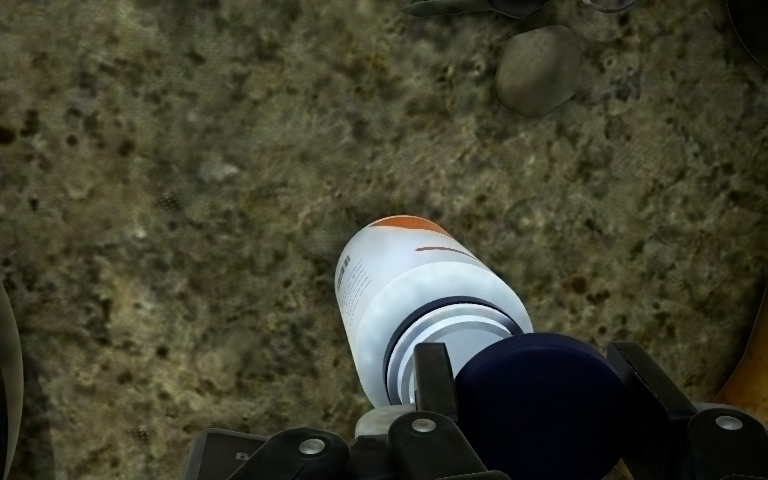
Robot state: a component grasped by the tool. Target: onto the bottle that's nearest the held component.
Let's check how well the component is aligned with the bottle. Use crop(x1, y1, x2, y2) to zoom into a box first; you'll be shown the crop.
crop(290, 170, 600, 480)
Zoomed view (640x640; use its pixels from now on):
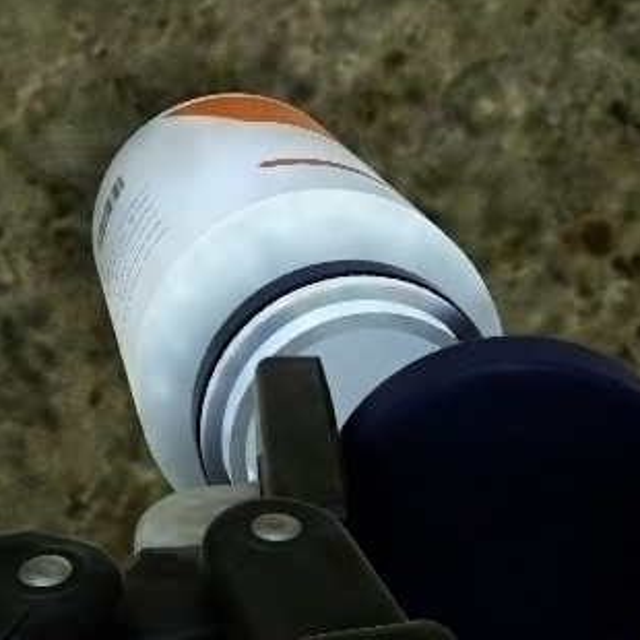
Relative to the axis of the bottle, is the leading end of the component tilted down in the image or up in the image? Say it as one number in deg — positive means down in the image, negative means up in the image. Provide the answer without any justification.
-8
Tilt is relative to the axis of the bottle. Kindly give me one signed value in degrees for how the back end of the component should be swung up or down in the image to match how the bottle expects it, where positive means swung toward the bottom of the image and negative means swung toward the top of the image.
-8°
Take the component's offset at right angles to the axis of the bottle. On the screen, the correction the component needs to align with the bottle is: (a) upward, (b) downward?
(b) downward
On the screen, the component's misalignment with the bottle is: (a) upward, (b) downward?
(a) upward
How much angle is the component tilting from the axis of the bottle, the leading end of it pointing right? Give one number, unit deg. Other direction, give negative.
8
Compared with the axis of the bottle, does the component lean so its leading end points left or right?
Right
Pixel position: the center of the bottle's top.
(366, 445)
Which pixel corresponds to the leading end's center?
(503, 499)
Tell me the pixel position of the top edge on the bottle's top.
(369, 310)
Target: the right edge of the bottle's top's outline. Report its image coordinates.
(501, 437)
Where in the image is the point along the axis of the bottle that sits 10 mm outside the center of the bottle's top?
(389, 481)
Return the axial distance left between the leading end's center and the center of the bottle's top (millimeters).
22.7 mm
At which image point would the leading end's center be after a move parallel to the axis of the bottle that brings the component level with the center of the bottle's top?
(438, 416)
